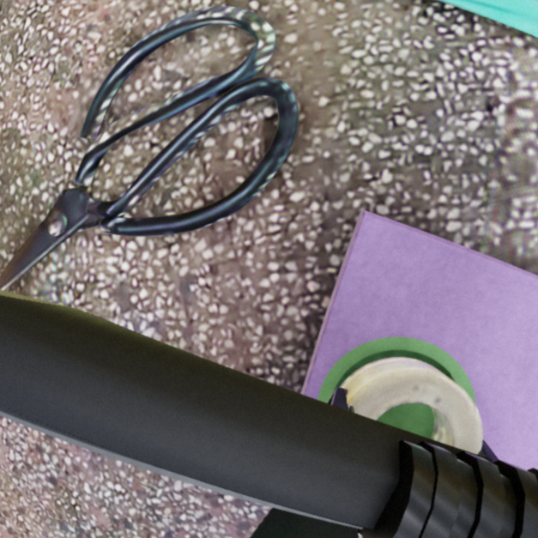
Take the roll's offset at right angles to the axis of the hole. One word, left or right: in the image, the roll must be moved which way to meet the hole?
right

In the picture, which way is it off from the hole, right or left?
left

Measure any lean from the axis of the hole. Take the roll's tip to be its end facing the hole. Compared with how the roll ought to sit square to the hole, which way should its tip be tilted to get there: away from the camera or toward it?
Toward it

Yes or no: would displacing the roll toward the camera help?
No

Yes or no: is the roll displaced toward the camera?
Yes

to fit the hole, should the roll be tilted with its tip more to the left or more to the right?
right

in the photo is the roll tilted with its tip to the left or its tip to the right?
left

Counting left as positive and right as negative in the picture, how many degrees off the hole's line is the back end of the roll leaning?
-8°
